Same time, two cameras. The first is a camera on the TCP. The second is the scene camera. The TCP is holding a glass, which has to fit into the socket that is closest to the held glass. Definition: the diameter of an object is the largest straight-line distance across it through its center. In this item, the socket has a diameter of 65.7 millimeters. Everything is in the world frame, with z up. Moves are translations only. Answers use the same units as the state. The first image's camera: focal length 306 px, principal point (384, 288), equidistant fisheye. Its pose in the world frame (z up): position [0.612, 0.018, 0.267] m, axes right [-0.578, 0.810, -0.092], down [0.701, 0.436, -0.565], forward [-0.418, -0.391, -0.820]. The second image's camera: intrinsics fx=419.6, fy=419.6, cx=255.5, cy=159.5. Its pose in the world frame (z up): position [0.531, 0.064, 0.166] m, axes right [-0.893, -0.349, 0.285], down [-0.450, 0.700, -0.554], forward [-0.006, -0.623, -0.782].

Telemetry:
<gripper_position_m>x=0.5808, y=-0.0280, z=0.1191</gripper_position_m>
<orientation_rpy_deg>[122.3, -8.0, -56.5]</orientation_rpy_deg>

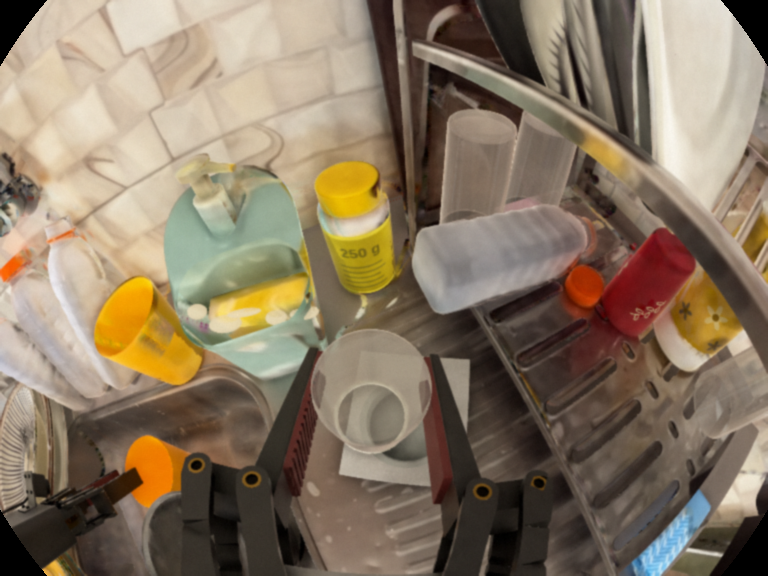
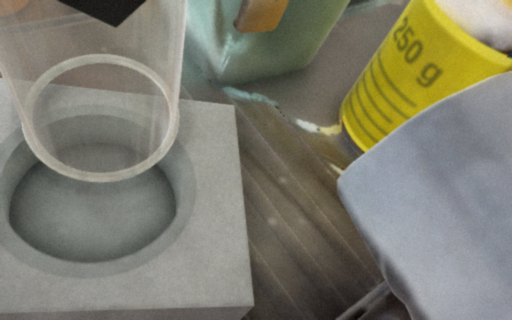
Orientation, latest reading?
[122.3, -8.0, -56.5]

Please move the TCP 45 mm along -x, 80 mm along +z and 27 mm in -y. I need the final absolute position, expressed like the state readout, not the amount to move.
x=0.5358, y=-0.0550, z=0.1991

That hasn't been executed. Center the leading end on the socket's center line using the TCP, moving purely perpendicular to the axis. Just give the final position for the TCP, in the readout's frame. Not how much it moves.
x=0.5677, y=-0.0028, z=0.1191
